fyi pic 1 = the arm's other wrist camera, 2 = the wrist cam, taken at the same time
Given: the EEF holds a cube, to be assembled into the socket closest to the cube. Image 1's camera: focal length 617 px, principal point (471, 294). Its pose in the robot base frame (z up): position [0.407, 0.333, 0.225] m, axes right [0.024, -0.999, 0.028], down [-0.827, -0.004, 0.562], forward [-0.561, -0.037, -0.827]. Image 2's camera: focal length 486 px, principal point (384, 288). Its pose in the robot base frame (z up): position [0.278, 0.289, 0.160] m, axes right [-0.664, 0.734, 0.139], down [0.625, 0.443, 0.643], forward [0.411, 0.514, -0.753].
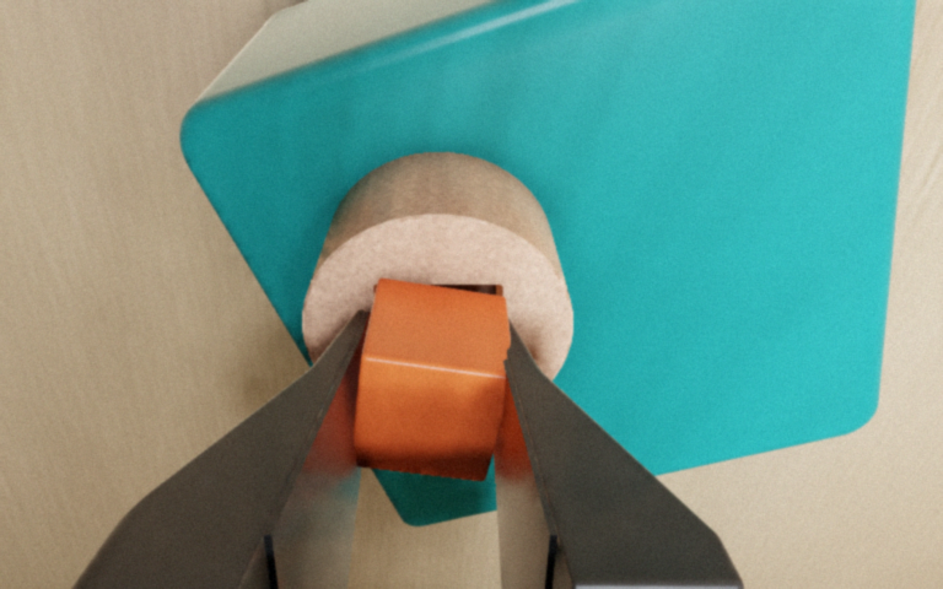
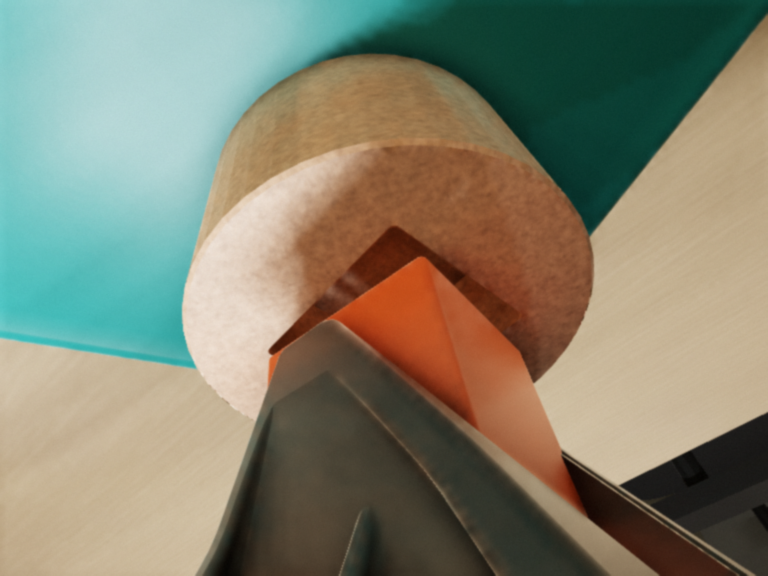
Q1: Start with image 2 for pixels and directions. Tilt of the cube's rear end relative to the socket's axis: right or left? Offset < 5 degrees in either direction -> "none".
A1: none
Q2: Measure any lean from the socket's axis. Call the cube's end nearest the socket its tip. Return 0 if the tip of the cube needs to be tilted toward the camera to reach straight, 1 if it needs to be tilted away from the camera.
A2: 1
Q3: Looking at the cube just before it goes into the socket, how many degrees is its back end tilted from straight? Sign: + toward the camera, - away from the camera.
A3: -2°
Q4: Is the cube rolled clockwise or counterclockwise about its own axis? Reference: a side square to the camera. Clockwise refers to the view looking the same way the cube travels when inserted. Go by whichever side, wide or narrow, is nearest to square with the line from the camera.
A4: counterclockwise
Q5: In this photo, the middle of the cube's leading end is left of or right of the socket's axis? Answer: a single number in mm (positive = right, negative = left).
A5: 0
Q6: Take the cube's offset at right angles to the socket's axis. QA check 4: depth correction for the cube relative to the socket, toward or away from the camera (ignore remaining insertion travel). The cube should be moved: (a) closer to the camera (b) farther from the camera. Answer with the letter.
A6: a
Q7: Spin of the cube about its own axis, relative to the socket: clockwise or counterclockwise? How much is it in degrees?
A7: clockwise, 9 degrees
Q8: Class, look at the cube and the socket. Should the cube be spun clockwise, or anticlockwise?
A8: anticlockwise
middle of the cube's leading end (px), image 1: (433, 337)
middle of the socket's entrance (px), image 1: (438, 336)
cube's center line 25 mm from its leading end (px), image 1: (428, 409)
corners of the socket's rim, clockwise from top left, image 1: (373, 284), (503, 284), (497, 383), (380, 383)
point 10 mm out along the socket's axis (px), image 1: (438, 363)
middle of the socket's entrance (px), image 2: (397, 333)
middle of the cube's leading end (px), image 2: (398, 353)
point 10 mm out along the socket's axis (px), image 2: (407, 381)
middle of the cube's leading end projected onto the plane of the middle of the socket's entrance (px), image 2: (396, 341)
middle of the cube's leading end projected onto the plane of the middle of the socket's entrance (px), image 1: (433, 331)
